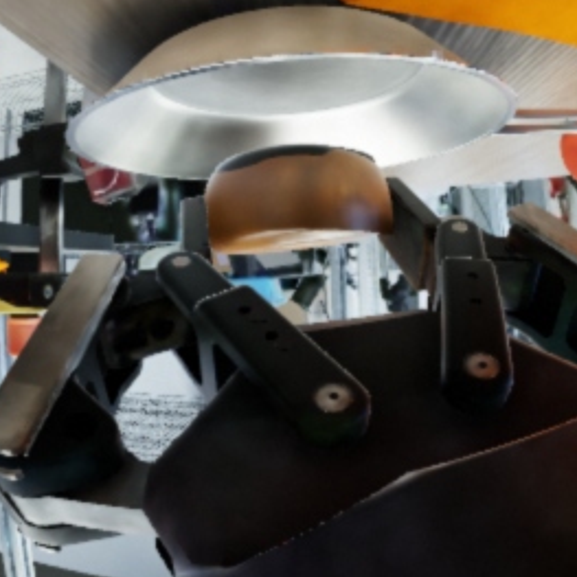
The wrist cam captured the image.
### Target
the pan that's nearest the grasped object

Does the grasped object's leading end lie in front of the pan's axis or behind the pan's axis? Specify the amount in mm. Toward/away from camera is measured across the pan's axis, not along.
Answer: Can't tell exactly from this view: probably between 5.0 mm behind and 17.0 mm behind. I'd look again from closer, or from another side.

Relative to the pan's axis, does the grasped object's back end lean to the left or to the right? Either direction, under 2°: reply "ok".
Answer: ok

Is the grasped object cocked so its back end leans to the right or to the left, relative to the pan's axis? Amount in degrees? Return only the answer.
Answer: right, 1°
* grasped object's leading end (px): (293, 158)
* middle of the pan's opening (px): (293, 141)
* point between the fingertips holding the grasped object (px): (292, 210)
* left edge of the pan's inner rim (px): (93, 158)
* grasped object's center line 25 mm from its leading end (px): (300, 235)
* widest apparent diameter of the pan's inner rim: 428 px
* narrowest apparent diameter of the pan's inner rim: 114 px
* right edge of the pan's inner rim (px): (493, 127)
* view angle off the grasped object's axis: 77°
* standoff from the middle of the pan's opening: 3.2 mm
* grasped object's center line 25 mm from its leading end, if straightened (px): (299, 235)
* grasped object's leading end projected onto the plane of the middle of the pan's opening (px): (293, 148)
